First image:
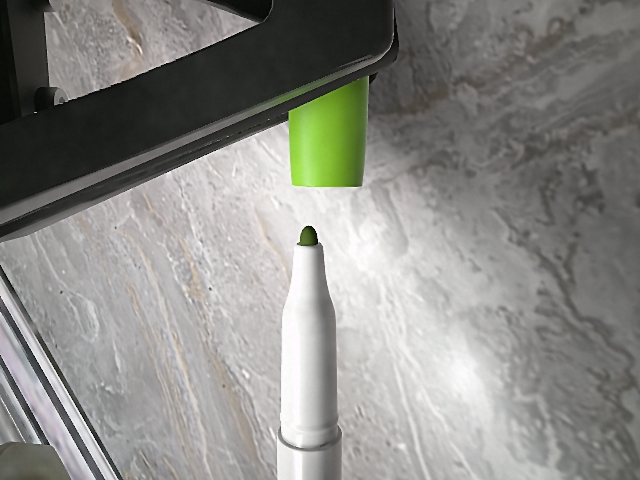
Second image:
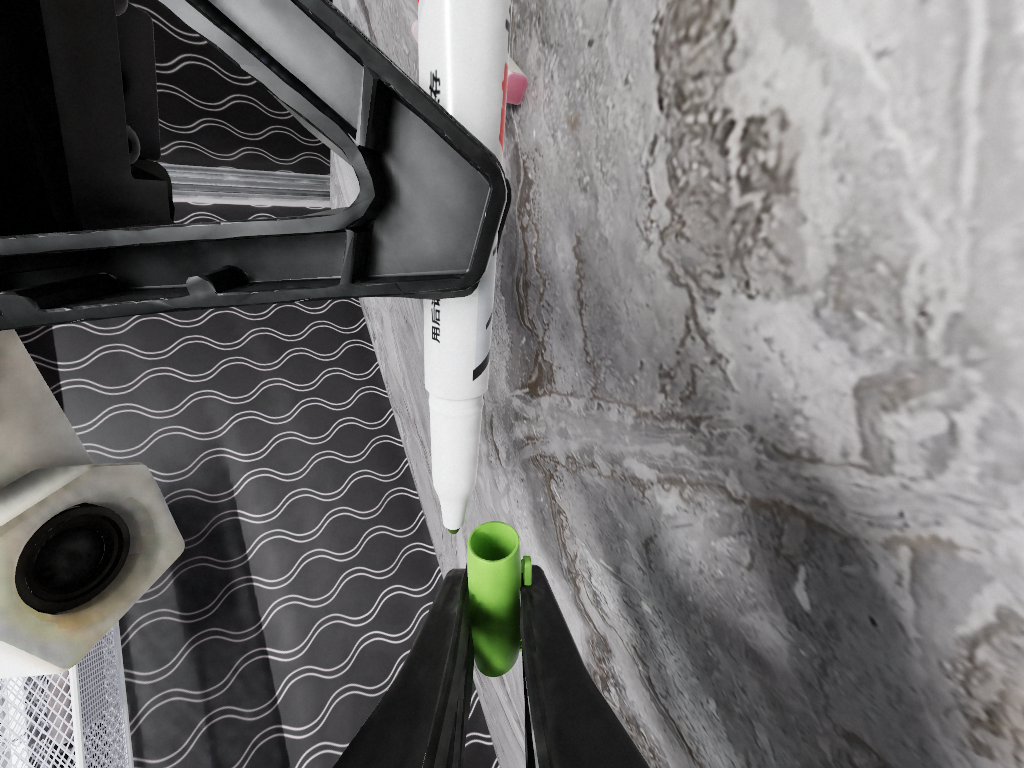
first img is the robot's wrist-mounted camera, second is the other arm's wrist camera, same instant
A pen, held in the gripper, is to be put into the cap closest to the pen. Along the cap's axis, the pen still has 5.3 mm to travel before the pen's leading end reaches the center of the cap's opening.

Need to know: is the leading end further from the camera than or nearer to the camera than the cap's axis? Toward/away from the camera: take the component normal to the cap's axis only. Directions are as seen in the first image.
nearer
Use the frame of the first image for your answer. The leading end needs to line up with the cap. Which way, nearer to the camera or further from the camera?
further
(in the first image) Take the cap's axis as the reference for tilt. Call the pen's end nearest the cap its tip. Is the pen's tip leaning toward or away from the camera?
It's leaning toward the camera.
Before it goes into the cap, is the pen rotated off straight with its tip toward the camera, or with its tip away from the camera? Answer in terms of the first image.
It's rotated with its tip toward the camera.
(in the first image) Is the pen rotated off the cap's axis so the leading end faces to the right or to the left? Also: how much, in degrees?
0.7° left
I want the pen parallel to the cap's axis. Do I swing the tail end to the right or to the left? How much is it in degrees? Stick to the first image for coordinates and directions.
0.7° left
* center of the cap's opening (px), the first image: (327, 185)
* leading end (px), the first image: (308, 225)
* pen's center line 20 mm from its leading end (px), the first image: (309, 357)
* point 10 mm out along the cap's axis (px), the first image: (326, 250)
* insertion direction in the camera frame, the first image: [0.01, -0.99, -0.13]
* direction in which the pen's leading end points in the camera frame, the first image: [0.00, -0.98, -0.22]
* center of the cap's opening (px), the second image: (493, 540)
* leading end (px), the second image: (453, 532)
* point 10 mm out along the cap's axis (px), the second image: (492, 504)
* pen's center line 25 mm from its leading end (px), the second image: (455, 425)
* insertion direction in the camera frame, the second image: [0.00, 0.90, 0.44]
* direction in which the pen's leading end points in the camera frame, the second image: [-0.08, 0.90, 0.43]
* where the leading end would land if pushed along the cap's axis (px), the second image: (455, 551)
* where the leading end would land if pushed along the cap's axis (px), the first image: (309, 187)
